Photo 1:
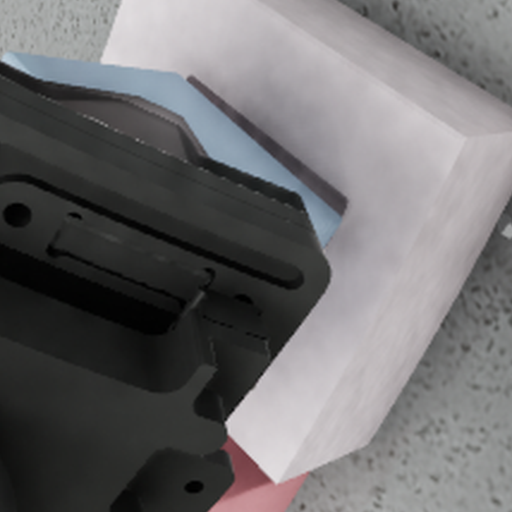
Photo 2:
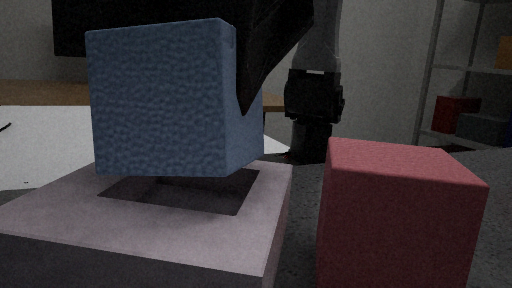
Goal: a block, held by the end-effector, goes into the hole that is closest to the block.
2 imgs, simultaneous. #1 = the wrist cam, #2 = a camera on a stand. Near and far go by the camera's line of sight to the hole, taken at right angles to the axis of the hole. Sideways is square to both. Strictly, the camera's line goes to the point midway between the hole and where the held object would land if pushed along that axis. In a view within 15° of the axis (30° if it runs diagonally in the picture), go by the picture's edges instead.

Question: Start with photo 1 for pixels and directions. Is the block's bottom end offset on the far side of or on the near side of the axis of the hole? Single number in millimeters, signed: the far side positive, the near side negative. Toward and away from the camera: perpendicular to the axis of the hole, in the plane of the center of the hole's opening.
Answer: 0.0
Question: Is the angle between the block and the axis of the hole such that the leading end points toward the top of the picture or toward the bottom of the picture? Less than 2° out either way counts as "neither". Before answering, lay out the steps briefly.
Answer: Leading end at (196, 234)
10 mm back along its center line: (169, 237)
If it were straight, that would be at (163, 239)
The difference has a component of 0.8 px toward the top of the picture
At about 4.36 px/mm, that's 0.8 / 4.36 = 0.2 mm
Its tail end leans asin(0.2 / 10) = 1° that way, so its leading end points toward the bottom of the picture
Answer: neither
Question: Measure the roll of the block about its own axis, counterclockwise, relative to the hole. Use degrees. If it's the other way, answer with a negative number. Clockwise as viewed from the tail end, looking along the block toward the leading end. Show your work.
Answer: Across its leading end, its midline runs from (123, 161) to (278, 314)
Matched to the hole, that would run from (119, 169) to (284, 305)
So it's rolled about 5° clockwise
Answer: -5
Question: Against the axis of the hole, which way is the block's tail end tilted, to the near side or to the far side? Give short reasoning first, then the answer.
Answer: If it were straight, the block would be seen about 47° from end-on
It's seen about 37° from end-on
Its tail end leans 47 - 37 = 10° to the near side, so its leading end points to the far side
Answer: Near side
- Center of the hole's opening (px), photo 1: (220, 231)
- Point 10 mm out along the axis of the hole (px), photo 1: (189, 235)
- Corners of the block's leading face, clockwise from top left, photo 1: (178, 70), (346, 218), (214, 399), (73, 243)
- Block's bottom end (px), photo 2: (189, 164)
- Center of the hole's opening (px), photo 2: (189, 181)
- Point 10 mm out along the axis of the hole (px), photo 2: (189, 160)
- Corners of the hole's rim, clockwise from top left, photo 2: (95, 195), (157, 157), (260, 170), (235, 216)
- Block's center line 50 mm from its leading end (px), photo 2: (183, 50)
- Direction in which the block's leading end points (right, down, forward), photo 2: [0.04, 0.99, 0.10]
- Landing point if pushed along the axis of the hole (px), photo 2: (189, 181)
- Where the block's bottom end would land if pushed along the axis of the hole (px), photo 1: (220, 231)
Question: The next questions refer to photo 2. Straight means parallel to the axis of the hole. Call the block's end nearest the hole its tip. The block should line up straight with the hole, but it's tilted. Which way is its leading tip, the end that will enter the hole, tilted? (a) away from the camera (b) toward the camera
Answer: b
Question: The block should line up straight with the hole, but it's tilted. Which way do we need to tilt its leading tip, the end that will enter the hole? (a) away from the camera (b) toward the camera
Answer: a
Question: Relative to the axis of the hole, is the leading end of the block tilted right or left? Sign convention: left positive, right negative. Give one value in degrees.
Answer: -5
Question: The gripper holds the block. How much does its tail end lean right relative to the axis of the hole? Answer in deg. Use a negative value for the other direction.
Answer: -5
